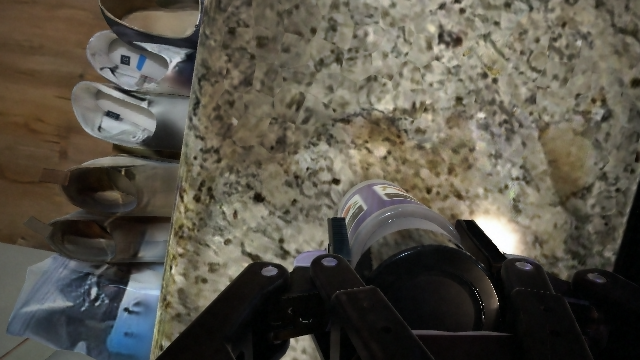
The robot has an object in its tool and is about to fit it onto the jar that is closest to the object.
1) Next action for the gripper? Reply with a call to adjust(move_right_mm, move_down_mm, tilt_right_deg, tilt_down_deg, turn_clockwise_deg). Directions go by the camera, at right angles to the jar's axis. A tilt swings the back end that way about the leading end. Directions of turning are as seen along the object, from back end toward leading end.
adjust(2.8, -2.5, 0, 1, 0)
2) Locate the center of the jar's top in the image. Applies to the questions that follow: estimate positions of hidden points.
(420, 282)
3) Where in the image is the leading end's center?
(412, 290)
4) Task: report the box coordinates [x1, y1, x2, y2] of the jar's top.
[366, 229, 475, 334]
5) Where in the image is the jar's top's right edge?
(475, 282)
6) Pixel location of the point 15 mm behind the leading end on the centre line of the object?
(424, 308)
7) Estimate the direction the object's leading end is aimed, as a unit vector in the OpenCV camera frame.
[-0.01, -0.11, 0.99]
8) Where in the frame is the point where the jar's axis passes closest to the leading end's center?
(421, 283)
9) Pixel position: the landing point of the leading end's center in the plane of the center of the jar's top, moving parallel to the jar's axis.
(412, 289)
